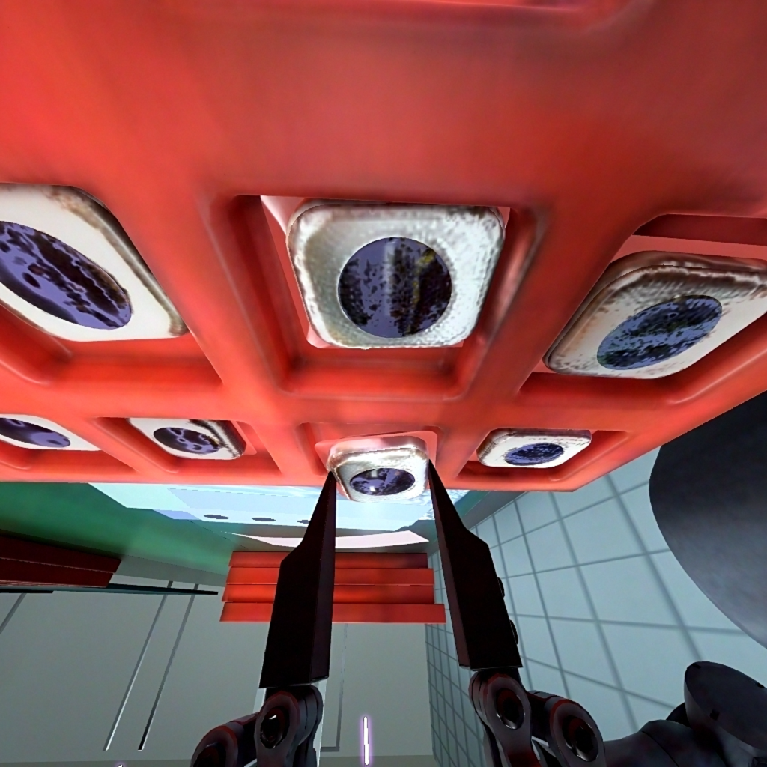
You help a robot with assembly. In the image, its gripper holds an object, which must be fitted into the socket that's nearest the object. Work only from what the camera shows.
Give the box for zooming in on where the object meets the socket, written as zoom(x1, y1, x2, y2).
zoom(240, 240, 560, 560)
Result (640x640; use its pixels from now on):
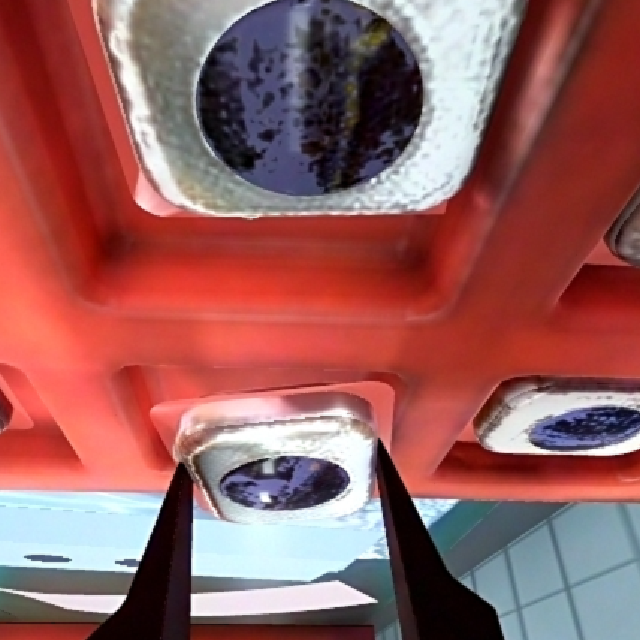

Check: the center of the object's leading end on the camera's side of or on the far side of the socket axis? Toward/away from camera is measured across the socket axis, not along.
Camera's side

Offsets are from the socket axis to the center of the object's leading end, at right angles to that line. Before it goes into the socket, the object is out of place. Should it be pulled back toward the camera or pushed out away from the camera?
Pushed out

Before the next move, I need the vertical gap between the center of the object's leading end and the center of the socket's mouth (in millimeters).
5.6

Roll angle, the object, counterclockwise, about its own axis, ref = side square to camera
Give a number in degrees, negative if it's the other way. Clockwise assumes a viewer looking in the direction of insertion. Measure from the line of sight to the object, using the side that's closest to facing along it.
5

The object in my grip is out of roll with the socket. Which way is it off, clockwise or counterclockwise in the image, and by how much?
Counterclockwise, by 9°.

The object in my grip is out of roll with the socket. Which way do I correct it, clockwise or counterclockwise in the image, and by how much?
Clockwise, by 9°.

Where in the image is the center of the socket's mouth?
(260, 432)

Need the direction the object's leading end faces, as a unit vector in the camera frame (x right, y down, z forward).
[-0.05, -0.73, 0.68]

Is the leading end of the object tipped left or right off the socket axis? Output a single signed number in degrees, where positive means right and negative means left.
-3

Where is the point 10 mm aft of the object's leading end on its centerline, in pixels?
(284, 485)

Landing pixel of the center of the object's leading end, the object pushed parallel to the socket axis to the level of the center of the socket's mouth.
(282, 415)

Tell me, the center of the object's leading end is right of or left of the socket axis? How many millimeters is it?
5.0 mm right

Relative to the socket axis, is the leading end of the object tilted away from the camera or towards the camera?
Away
